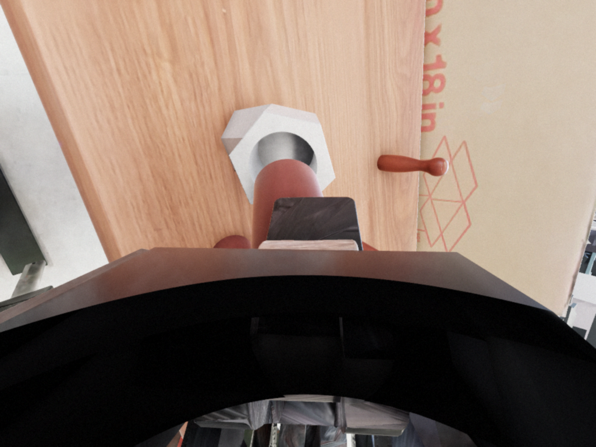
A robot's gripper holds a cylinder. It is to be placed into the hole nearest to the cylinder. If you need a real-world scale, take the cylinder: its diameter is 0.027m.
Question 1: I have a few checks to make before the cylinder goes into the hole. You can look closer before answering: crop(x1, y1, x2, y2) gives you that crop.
crop(230, 90, 380, 240)
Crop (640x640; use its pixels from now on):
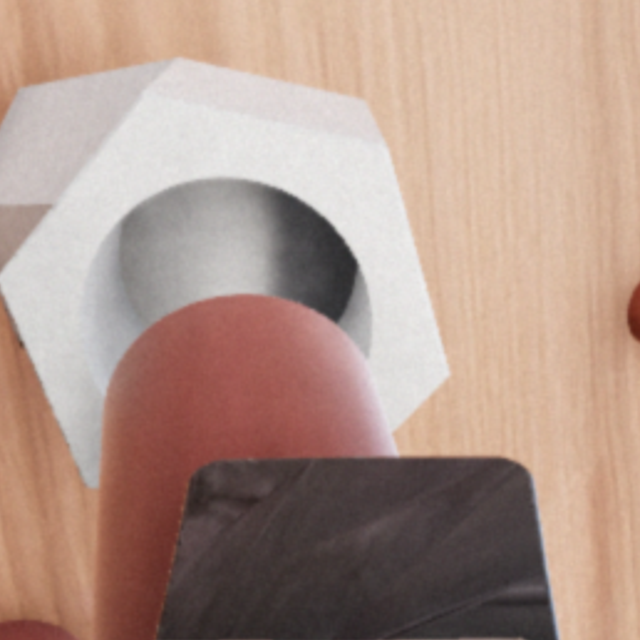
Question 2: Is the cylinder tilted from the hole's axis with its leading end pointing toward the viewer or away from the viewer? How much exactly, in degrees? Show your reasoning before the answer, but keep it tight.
If it were straight, the cylinder would be seen about 20° from end-on
It's seen about 30° from end-on
Its rear end leans 30 - 20 = 10° away from the viewer, so its leading end points toward the viewer
Answer: 10° toward
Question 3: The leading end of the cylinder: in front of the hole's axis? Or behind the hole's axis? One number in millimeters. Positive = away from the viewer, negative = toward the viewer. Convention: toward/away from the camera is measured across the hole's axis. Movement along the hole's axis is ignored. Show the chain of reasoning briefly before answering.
Leading end at (242, 421), hole at (226, 329)
Gap along the axis ≈ 20.3 mm
Pushed straight in, it lands at (248, 358)
Its miss has a component of 25.3 px away from the viewer
Scale that way ≈ 8.7 px/mm
Offset = 25.3 / 8.7 = 2.9 mm
Answer: 2.9
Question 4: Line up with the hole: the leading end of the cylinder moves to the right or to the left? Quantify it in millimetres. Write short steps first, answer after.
Leading end at (242, 421), hole at (226, 329)
Gap along the axis ≈ 20.3 mm
Pushed straight in, it lands at (248, 358)
Its miss has a component of 26.1 px to the right
Scale that way ≈ 8.93 px/mm
Offset = 26.1 / 8.93 = 2.9 mm
Answer: 2.9 mm left
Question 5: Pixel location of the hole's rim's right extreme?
(370, 351)
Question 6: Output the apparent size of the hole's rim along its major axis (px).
295
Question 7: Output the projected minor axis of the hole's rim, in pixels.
285
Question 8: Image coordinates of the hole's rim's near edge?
(246, 179)
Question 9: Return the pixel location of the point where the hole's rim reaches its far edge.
(208, 464)
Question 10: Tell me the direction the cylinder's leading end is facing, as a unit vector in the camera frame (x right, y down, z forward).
[-0.10, -0.60, 0.79]
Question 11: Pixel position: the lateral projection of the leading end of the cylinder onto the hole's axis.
(216, 388)
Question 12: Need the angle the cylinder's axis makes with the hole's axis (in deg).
12
